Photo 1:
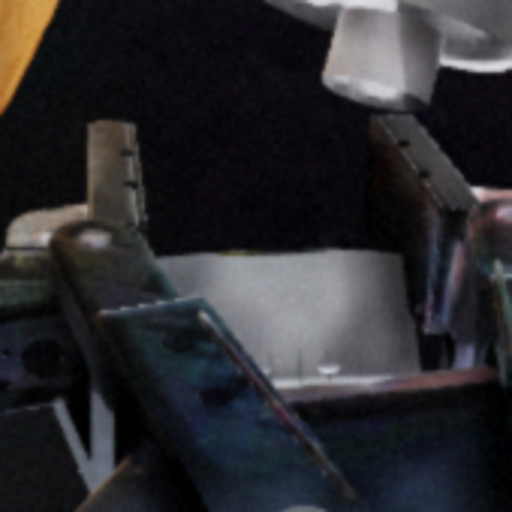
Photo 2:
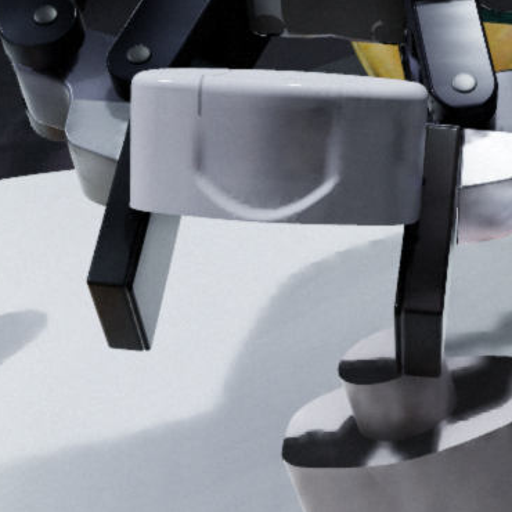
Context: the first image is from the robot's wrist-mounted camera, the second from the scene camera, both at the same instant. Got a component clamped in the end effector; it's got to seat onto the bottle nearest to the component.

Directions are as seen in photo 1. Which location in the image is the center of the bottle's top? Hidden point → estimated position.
(374, 95)

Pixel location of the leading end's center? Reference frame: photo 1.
(263, 275)

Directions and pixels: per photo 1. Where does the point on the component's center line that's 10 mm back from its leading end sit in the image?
(266, 335)

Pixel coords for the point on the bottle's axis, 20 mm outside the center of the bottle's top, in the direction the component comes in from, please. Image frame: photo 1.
(340, 214)

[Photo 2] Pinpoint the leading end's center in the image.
(277, 210)

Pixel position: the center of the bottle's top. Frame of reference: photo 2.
(387, 354)

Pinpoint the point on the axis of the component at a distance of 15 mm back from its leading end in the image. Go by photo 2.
(280, 116)

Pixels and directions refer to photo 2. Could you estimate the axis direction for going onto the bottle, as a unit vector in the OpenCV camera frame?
[0.28, 0.86, 0.42]

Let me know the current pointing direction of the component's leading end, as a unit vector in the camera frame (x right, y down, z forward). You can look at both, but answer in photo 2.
[-0.05, 0.99, 0.16]

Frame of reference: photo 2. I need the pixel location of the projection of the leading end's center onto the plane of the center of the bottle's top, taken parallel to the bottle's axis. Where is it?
(339, 379)

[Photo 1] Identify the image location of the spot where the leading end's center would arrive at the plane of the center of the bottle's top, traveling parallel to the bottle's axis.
(321, 85)

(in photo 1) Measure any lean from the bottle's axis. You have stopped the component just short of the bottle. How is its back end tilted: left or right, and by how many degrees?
Right, 21°

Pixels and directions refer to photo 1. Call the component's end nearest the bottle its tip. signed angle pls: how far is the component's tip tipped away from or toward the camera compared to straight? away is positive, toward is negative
+15°

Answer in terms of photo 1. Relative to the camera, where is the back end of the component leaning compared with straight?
Toward the camera

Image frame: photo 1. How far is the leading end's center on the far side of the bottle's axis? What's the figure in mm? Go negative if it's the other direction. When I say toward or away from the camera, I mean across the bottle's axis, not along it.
+3.2

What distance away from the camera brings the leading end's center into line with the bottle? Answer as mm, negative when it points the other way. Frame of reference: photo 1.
-3.2

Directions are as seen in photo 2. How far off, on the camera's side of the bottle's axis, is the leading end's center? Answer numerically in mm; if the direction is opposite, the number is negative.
+2.5

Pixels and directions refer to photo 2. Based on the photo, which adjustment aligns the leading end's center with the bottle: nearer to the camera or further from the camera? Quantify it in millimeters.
further, 2.5 mm
